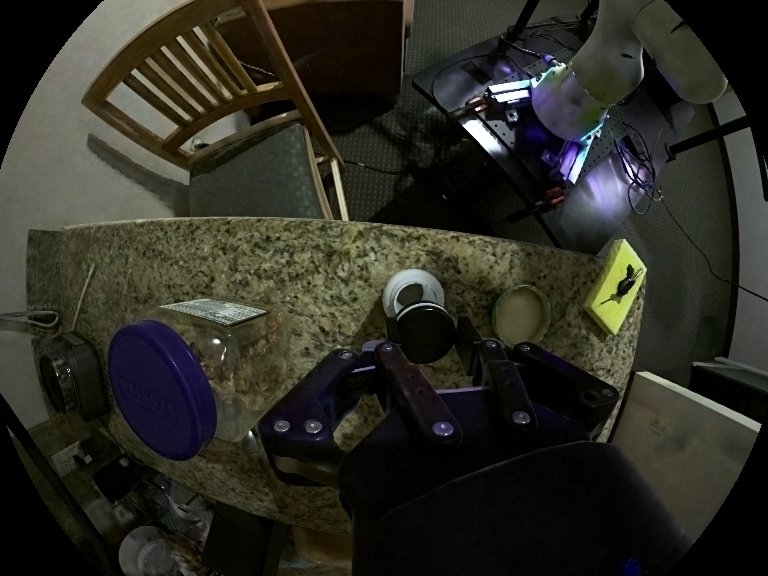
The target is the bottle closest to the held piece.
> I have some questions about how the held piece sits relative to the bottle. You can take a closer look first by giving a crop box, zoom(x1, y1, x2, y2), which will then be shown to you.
zoom(320, 260, 470, 410)
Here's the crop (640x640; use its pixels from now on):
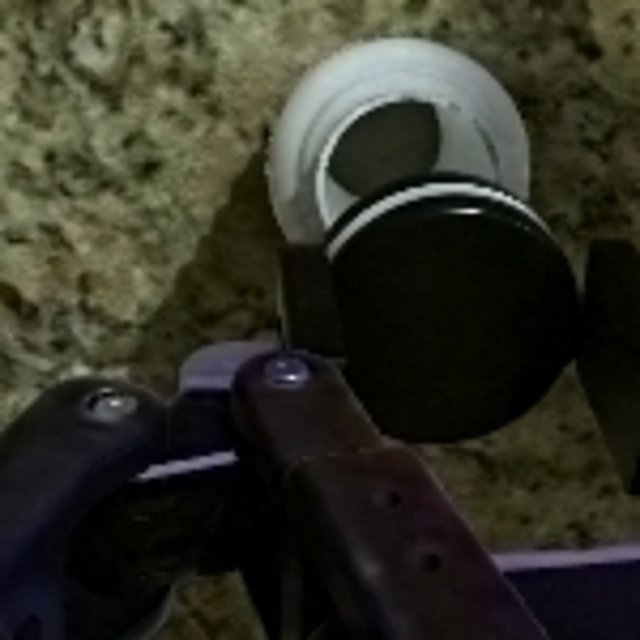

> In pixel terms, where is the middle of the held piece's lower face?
(433, 292)

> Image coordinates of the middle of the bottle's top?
(409, 185)

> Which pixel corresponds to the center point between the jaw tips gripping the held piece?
(445, 300)

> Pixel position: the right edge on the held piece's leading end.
(557, 286)

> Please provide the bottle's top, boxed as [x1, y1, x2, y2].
[316, 92, 501, 277]

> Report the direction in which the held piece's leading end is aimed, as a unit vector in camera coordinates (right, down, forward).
[-0.06, -0.29, 0.96]

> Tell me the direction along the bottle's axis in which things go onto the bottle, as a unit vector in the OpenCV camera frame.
[0.04, -0.07, 1.00]

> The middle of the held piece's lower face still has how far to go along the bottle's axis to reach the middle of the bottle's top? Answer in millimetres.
Can't tell exactly from nearly end-on: roughly 15 to 36 mm. A look from the side would help.

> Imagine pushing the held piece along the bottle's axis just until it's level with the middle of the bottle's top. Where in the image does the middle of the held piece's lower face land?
(422, 268)

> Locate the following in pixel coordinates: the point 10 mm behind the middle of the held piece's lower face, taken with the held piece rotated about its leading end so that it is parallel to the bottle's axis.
(439, 306)

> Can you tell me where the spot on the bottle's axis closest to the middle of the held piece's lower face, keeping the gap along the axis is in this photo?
(419, 201)

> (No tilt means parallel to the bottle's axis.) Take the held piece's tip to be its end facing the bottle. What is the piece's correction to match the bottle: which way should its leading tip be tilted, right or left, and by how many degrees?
Right, 5 degrees

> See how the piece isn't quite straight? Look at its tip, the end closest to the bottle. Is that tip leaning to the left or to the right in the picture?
Left

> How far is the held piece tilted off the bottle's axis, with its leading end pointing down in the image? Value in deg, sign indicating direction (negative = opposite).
-13

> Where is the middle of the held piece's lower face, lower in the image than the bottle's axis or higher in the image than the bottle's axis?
lower

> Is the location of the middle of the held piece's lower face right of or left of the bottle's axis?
right

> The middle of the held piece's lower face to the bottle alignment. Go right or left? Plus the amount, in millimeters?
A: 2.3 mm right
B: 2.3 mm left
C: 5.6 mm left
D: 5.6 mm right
B

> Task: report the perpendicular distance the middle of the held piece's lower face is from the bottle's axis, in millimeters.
14.5
